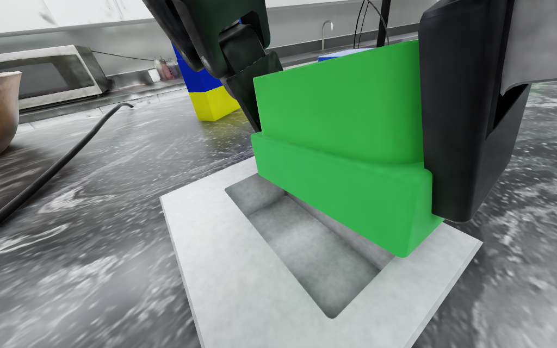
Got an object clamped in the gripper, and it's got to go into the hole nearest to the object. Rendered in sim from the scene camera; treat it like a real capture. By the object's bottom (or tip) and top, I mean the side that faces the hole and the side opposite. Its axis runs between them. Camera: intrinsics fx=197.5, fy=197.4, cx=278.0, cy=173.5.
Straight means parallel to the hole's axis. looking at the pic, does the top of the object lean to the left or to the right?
left
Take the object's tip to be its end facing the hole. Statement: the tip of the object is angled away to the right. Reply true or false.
true
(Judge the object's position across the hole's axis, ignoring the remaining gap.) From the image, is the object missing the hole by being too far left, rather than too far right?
No
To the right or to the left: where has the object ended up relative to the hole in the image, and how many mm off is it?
To the right, 14 mm
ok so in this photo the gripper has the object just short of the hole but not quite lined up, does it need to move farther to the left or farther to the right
farther to the left
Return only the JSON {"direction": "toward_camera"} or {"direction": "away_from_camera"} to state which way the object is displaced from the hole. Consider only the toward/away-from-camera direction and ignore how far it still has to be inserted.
{"direction": "away_from_camera"}
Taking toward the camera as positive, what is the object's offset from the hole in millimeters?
-5 mm
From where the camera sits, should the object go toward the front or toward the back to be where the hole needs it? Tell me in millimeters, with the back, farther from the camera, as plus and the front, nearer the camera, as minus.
-5 mm
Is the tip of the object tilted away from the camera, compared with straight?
No
